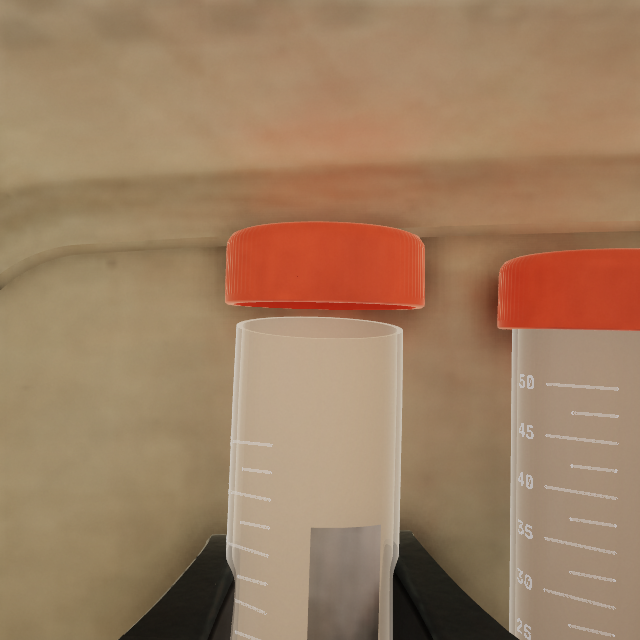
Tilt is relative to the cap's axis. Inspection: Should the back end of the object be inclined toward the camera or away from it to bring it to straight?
The back end should be inclined 7.3° away from the camera.

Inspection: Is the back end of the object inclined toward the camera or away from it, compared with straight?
The back end is inclined 7.3° toward the camera.

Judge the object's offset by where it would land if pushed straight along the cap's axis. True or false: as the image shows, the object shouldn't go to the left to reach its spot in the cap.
True

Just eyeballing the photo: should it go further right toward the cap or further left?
It should go further right.

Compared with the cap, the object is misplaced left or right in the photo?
Left
